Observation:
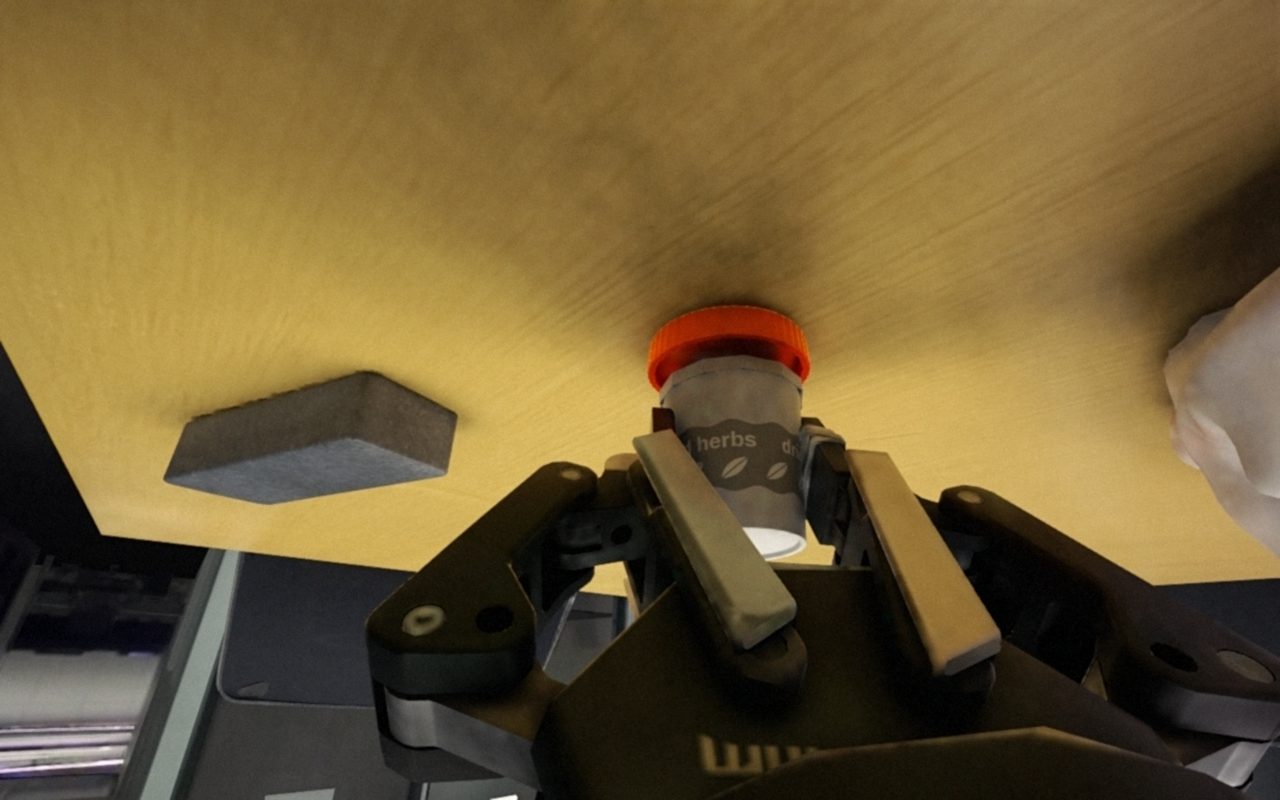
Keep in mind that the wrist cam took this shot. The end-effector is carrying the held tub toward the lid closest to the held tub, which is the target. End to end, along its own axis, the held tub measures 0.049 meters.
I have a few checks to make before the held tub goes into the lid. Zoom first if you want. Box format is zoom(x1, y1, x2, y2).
zoom(600, 260, 890, 550)
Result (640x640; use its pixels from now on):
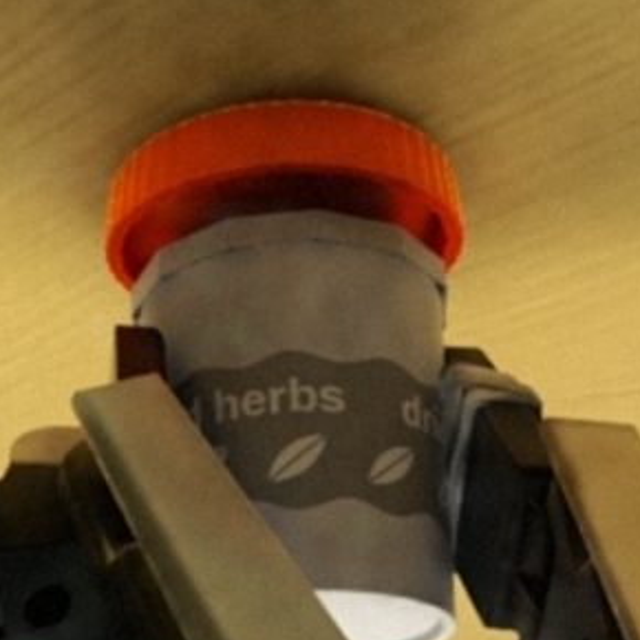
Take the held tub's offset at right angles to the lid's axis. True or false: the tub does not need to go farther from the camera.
True
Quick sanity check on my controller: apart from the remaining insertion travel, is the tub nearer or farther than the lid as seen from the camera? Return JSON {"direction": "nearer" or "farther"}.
{"direction": "farther"}
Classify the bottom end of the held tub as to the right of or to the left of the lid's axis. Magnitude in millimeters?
Right, 1 mm
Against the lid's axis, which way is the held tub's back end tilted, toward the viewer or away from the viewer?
Toward
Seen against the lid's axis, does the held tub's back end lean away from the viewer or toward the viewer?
Toward
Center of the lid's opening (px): [281, 256]
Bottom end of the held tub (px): [286, 296]
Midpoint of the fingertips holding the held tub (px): [287, 396]
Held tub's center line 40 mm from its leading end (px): [303, 561]
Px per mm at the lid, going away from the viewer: 3.2
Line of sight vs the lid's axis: 62 deg
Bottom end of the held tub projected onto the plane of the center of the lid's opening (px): [285, 266]
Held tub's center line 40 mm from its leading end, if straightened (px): [298, 567]
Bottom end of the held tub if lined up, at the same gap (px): [282, 286]
